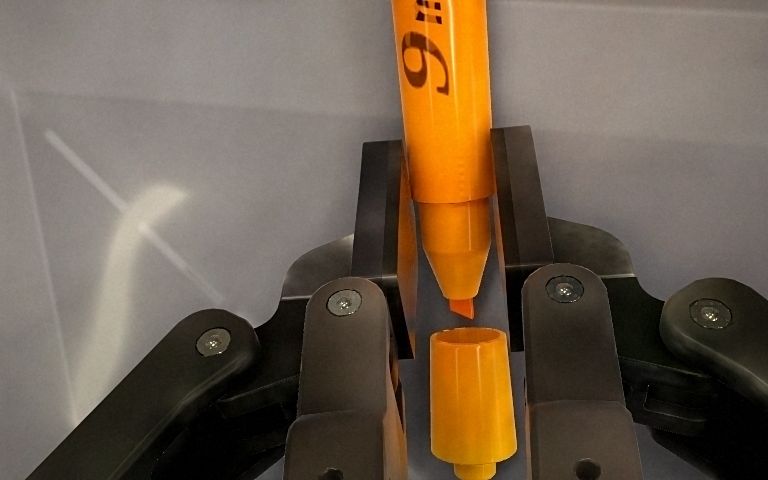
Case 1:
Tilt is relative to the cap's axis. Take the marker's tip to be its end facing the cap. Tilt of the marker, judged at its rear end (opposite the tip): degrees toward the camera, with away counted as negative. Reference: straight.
8.7°

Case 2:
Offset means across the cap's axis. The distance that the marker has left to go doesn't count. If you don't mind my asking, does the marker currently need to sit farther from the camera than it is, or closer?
farther
